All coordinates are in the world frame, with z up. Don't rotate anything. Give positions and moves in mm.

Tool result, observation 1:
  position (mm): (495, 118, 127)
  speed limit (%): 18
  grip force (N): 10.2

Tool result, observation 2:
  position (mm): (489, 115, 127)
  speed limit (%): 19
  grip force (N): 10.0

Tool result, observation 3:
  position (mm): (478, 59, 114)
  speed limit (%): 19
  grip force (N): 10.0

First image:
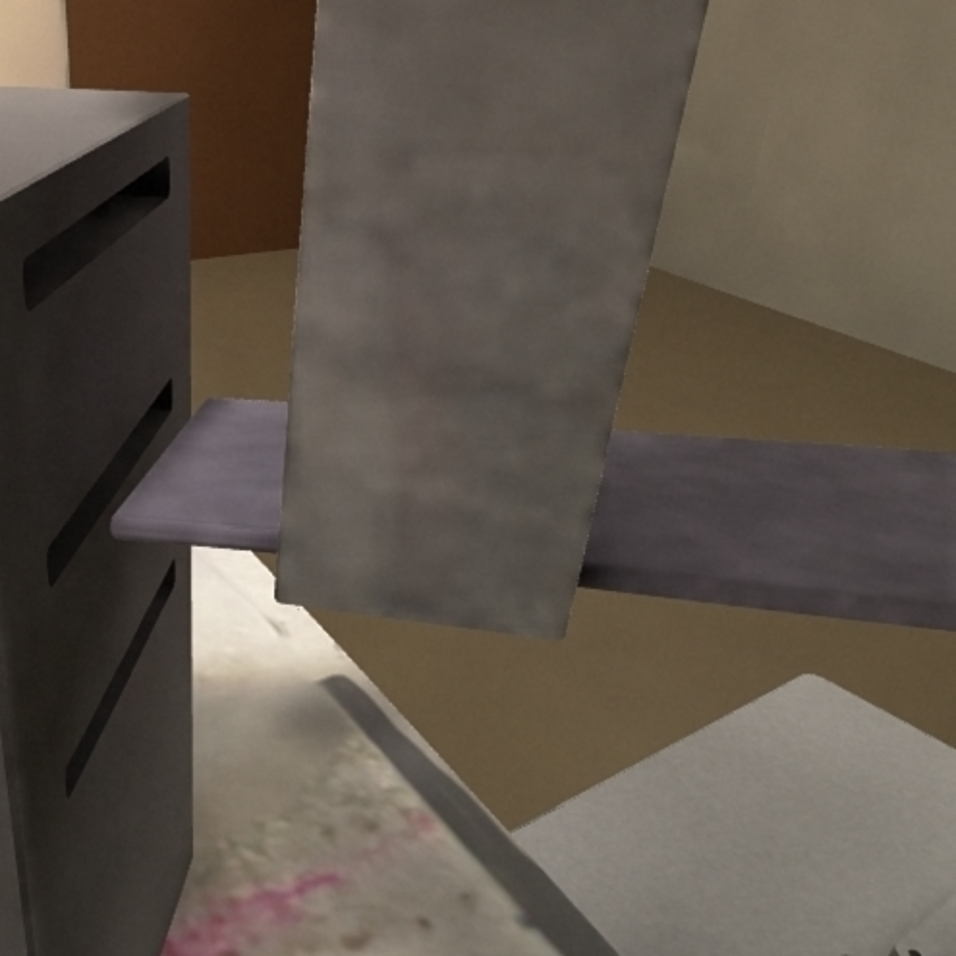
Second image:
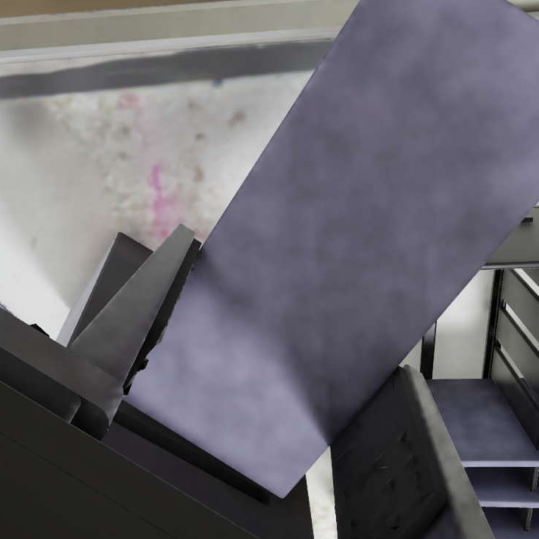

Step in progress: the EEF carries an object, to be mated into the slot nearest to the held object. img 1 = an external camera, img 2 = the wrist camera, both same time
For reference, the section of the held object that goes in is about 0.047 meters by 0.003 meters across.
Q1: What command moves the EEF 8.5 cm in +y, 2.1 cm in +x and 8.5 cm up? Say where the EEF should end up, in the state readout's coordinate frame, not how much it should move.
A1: (499, 144, 199)

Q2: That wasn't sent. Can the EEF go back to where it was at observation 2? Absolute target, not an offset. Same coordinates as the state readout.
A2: (489, 115, 127)
